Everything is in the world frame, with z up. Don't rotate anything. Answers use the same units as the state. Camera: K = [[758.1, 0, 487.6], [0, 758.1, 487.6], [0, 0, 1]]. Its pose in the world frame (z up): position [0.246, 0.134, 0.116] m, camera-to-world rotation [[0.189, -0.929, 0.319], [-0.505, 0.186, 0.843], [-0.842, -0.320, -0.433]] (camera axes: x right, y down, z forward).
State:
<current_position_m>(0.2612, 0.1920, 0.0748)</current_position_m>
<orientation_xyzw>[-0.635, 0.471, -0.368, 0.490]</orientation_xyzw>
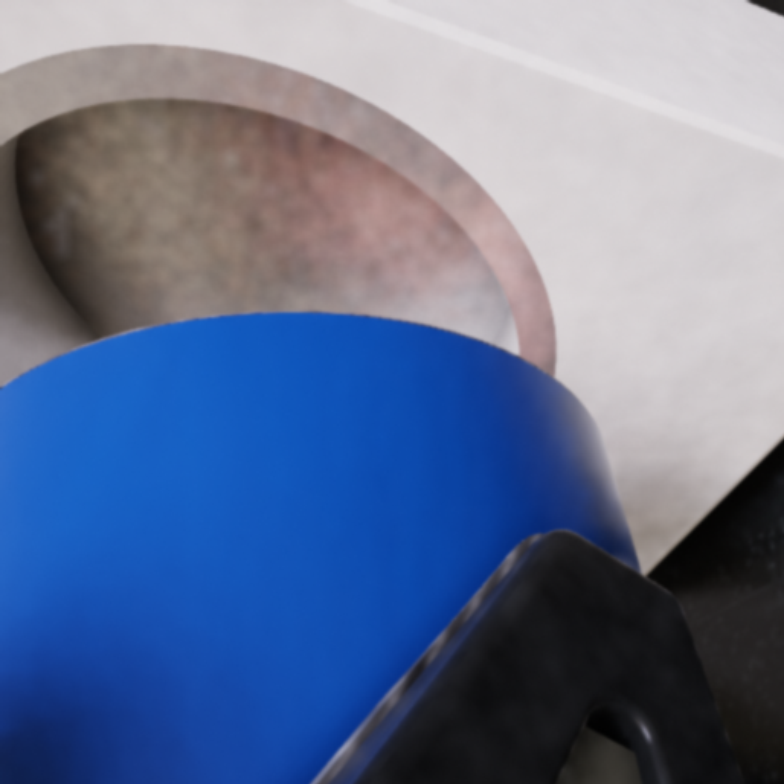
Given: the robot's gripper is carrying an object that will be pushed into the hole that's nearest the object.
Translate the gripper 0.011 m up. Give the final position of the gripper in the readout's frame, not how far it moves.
(0.2612, 0.1920, 0.0858)
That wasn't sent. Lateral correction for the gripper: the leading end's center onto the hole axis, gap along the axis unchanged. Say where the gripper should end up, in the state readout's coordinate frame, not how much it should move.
(0.2592, 0.1973, 0.0860)
